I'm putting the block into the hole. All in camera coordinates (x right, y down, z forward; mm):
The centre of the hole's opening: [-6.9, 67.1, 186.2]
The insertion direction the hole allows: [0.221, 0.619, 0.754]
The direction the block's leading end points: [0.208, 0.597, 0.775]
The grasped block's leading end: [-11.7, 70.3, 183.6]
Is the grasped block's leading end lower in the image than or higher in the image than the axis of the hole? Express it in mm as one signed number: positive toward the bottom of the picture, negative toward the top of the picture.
4.1
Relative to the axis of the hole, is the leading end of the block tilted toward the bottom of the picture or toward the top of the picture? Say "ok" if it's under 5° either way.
ok
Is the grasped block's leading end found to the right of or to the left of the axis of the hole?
Left
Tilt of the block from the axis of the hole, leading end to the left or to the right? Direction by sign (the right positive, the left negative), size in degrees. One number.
-1
